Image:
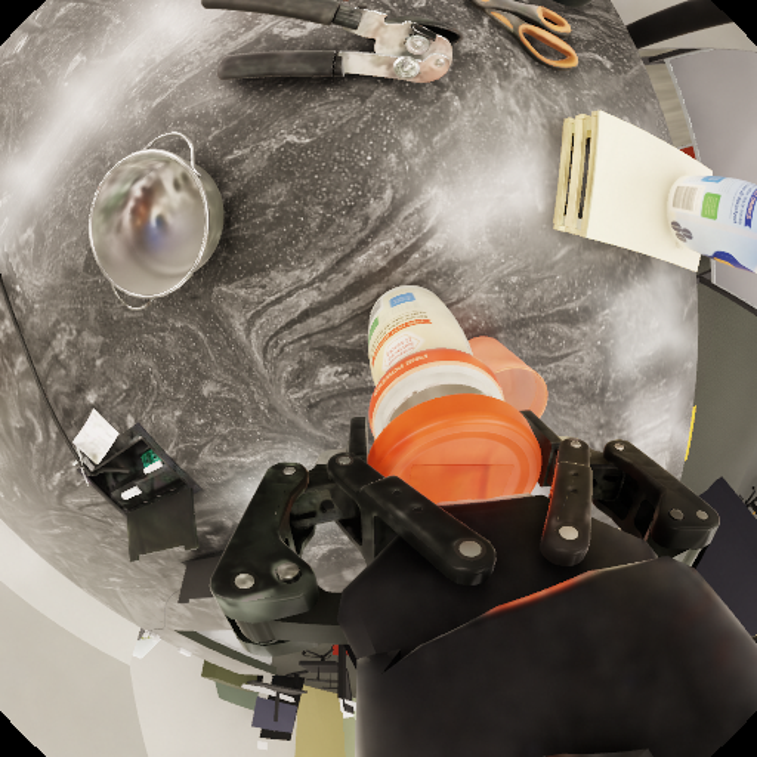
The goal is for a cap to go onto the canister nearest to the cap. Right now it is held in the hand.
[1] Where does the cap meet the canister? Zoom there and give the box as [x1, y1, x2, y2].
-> [320, 290, 580, 550]
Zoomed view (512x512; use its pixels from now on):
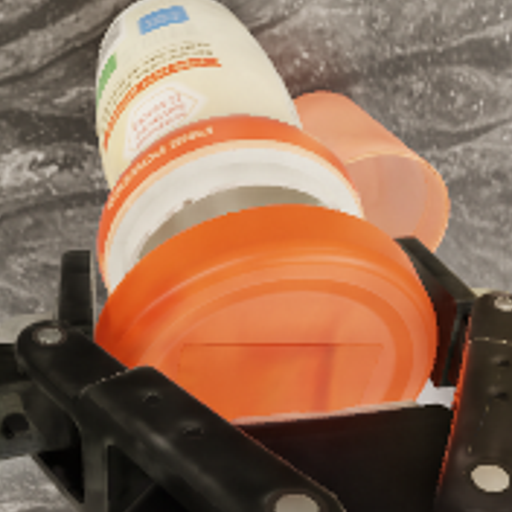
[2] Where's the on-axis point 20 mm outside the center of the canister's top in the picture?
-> (261, 337)
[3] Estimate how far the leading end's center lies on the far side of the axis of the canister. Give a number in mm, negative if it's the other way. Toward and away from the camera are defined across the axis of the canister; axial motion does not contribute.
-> -8.0
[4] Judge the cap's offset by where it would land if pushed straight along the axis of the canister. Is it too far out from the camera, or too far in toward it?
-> Too far in toward the camera, 8.0 mm.
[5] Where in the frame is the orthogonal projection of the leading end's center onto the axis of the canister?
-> (271, 370)
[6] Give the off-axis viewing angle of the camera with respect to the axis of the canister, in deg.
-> 41
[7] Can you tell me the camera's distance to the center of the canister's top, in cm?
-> 18.0 cm
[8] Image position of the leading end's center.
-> (262, 347)
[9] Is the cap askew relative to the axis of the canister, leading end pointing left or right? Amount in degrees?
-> 1 deg right
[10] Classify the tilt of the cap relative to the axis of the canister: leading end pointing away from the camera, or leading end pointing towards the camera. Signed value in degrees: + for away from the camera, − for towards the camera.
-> +1
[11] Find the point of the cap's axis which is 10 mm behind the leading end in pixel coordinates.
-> (271, 380)
